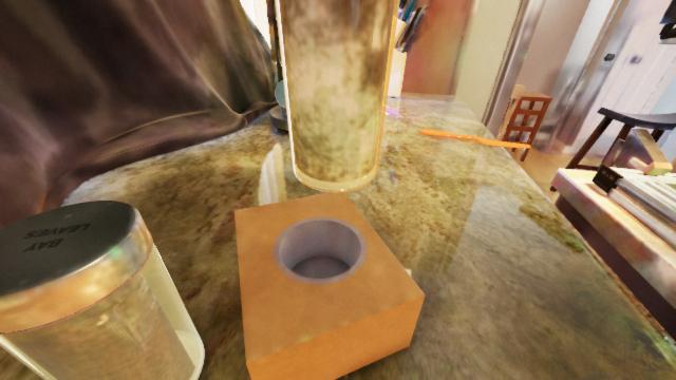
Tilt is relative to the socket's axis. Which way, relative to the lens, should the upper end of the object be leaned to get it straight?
Away from the lens

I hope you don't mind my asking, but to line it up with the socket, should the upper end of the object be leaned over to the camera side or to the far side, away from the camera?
Far side

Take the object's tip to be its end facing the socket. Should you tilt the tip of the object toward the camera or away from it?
toward

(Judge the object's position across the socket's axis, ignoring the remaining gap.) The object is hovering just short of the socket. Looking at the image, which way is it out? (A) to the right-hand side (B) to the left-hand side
A

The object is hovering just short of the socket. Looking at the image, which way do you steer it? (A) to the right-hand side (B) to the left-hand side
B

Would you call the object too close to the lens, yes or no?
No
